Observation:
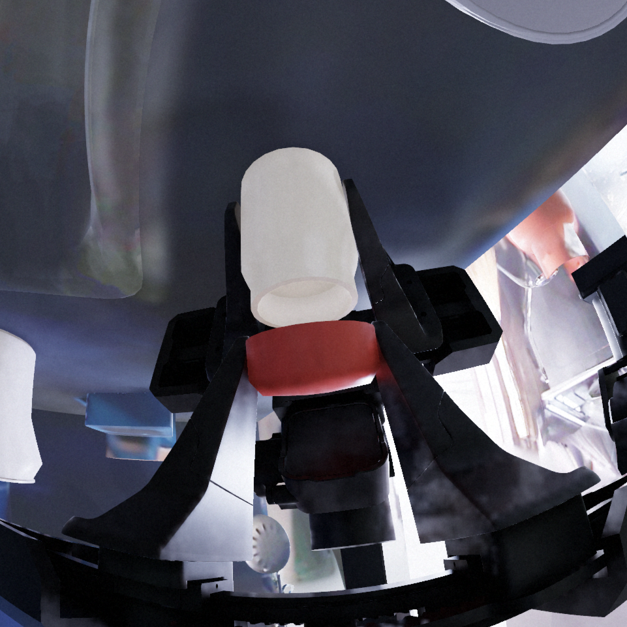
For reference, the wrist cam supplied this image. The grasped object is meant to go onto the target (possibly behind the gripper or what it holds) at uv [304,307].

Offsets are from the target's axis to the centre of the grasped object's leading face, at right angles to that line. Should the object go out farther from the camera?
No
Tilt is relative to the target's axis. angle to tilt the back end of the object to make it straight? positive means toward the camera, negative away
+11°
